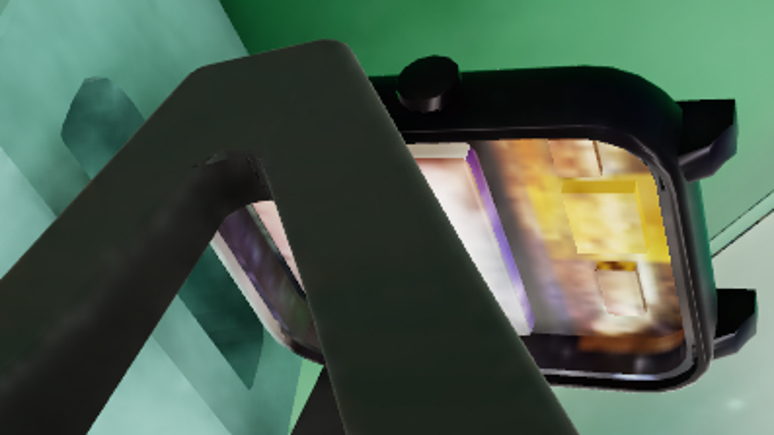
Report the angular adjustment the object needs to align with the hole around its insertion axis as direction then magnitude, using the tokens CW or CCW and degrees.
CW 3
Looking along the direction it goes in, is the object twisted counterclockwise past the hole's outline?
Yes.
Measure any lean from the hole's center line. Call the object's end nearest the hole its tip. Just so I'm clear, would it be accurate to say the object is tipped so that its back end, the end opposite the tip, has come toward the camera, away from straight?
Yes
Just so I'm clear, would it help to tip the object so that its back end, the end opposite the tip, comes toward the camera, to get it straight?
No
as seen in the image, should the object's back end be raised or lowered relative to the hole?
it should be raised.
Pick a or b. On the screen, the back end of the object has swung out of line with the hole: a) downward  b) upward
a
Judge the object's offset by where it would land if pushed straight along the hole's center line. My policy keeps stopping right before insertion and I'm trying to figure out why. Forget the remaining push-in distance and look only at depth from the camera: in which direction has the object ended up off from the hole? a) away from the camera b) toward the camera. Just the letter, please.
a
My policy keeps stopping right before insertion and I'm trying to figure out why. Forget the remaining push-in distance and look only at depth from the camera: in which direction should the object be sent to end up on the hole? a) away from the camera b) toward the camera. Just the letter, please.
b
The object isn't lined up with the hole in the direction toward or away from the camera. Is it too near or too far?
Too far
